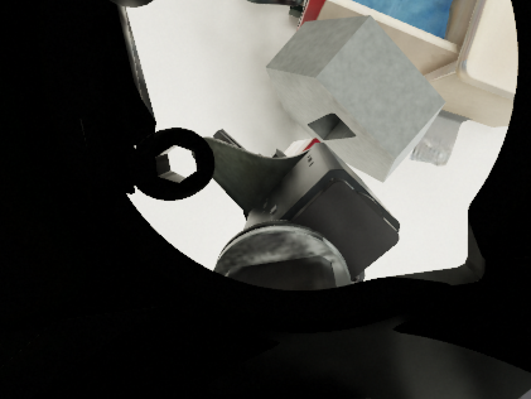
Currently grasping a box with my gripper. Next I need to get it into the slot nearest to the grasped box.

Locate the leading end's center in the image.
(311, 146)
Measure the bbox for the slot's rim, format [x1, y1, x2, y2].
[306, 111, 358, 141]
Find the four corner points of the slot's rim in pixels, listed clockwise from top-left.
(306, 124), (332, 111), (358, 136), (324, 141)
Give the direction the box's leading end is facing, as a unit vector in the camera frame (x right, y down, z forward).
[0.67, -0.75, 0.01]
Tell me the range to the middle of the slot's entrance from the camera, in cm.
20.2 cm
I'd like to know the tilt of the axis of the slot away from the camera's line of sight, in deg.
76°
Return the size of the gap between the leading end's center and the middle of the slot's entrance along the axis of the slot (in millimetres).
19.3 mm
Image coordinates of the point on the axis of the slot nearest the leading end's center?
(311, 147)
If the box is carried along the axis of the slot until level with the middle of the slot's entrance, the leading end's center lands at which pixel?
(327, 127)
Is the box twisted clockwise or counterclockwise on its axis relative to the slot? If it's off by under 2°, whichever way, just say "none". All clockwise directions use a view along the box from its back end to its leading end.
none
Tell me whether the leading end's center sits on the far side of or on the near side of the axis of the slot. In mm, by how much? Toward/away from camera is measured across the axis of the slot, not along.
Hard to tell from this view: somewhere between 18.0 mm to the near side and 2.0 mm to the near side. A closer look or another angle would help.
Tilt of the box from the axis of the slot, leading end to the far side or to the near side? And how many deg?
far side, 1°
